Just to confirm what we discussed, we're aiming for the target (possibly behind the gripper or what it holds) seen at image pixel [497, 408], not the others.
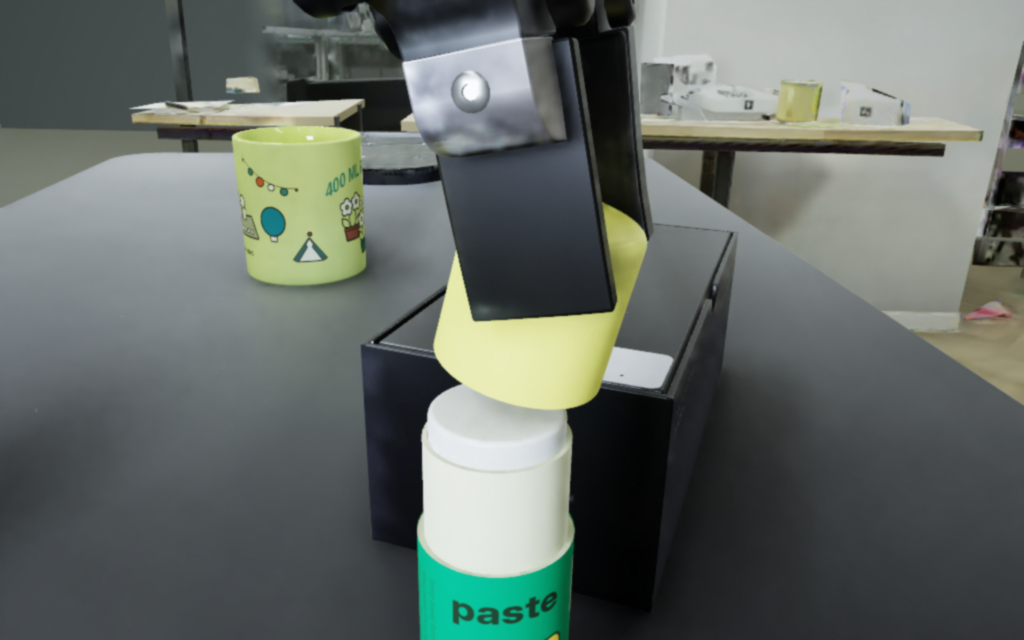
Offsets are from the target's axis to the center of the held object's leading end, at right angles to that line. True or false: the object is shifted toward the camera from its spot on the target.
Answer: False

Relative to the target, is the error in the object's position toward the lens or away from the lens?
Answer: Away from the lens

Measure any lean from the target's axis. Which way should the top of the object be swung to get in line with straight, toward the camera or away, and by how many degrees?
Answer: Away from the camera, 4°

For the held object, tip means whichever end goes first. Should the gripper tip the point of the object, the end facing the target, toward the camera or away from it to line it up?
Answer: Toward the camera

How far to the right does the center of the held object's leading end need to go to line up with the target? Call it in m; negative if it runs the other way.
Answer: -0.0034

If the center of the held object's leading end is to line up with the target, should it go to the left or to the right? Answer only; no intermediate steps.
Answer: left

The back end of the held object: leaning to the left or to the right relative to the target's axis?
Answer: right

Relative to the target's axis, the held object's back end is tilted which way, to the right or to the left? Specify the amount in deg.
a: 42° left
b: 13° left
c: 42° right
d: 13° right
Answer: d
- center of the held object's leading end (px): [517, 361]
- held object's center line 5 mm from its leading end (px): [524, 337]
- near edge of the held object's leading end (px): [516, 406]
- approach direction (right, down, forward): [-0.02, 0.93, 0.36]
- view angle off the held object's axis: 63°
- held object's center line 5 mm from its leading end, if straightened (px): [518, 336]
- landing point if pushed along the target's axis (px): [516, 396]
